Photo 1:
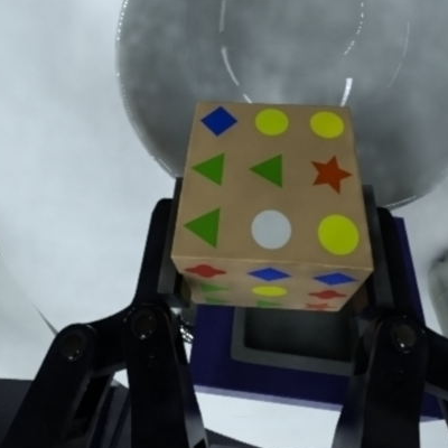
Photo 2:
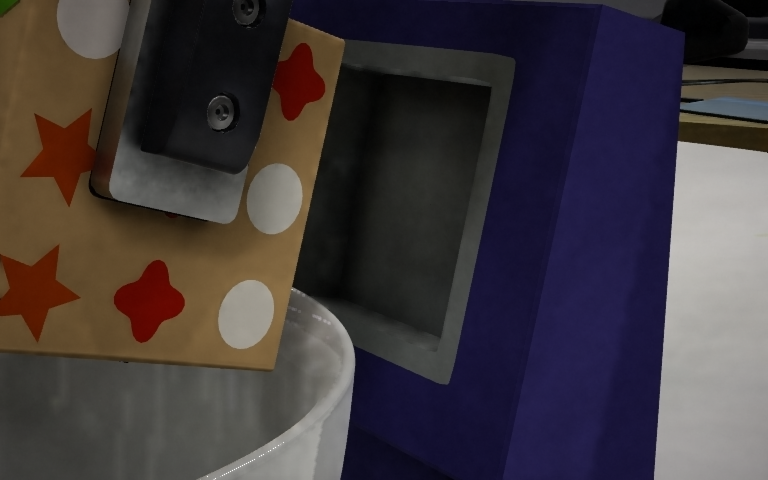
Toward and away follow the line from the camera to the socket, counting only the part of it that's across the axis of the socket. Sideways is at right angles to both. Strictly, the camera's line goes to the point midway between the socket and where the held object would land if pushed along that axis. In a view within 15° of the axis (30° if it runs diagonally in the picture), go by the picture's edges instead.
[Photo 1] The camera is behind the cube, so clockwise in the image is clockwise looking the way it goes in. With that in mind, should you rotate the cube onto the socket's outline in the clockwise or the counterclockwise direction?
Rotate it in the clockwise direction.

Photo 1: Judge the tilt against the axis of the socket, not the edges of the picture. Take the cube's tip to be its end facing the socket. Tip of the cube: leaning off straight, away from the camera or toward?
Away

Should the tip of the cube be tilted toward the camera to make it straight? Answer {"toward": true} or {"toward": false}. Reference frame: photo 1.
{"toward": true}

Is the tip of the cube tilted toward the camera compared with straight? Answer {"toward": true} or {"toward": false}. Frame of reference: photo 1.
{"toward": false}

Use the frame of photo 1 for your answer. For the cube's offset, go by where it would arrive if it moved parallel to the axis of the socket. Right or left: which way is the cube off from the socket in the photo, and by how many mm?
Left, 25.2 mm

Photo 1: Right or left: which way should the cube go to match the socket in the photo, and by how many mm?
Right, 25.2 mm

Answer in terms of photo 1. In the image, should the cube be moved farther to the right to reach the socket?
Yes

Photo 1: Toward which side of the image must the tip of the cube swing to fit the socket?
Left
